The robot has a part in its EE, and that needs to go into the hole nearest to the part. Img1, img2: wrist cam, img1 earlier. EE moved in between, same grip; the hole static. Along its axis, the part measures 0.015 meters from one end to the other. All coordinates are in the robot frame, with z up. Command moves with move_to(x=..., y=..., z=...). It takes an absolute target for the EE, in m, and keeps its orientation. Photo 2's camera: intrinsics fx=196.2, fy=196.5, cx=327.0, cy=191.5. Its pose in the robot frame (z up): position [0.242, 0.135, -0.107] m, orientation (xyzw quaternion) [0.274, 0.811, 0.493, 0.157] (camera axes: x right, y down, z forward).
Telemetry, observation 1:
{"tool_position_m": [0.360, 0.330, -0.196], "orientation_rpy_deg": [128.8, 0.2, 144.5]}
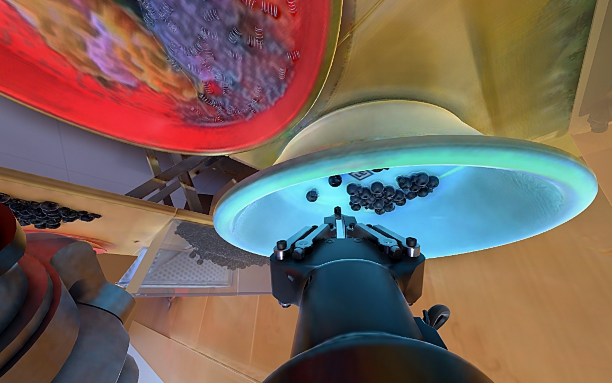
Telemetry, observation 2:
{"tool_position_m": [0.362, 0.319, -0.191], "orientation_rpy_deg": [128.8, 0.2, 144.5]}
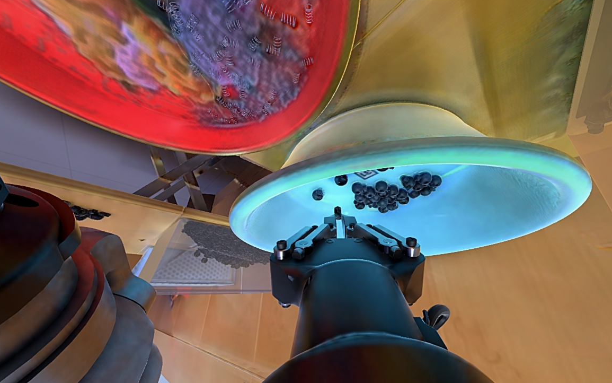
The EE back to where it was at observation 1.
move_to(x=0.360, y=0.330, z=-0.196)

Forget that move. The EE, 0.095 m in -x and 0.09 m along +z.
move_to(x=0.267, y=0.319, z=-0.101)
